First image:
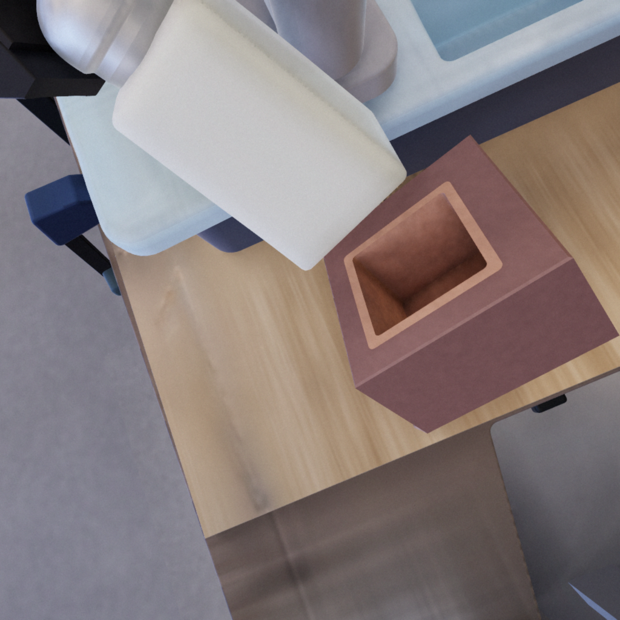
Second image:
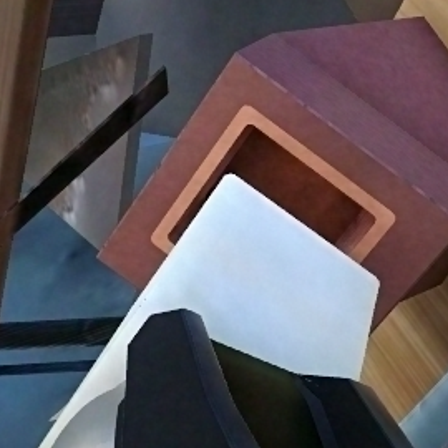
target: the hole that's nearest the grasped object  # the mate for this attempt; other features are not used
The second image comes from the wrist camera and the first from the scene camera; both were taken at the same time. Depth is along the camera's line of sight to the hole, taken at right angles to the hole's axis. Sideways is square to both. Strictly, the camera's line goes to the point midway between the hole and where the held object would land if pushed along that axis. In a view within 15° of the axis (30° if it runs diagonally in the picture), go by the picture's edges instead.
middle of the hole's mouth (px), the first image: (410, 261)
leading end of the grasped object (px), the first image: (343, 192)
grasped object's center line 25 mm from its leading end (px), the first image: (272, 136)
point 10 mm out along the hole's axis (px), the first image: (392, 243)
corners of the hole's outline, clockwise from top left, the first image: (351, 258), (442, 191), (489, 265), (376, 337)
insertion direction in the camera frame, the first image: [0.65, 0.47, 0.60]
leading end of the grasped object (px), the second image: (253, 293)
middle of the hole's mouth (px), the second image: (268, 229)
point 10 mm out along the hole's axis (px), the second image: (258, 244)
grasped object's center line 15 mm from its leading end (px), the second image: (240, 323)
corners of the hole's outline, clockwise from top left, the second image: (248, 121), (379, 218), (286, 330), (165, 238)
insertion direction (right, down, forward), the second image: [0.21, -0.25, 0.95]
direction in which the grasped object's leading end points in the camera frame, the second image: [0.14, -0.16, 0.98]
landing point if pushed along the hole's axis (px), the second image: (284, 237)
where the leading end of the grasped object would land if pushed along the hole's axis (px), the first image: (404, 254)

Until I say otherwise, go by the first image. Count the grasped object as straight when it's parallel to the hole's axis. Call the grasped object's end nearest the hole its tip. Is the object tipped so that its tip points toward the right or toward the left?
Its tip points toward the right.

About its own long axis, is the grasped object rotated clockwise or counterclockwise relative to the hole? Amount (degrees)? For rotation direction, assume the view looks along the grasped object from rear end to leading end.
0.9° counterclockwise

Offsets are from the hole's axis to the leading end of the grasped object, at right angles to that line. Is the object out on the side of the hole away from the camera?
Yes

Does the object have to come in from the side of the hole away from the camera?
Yes
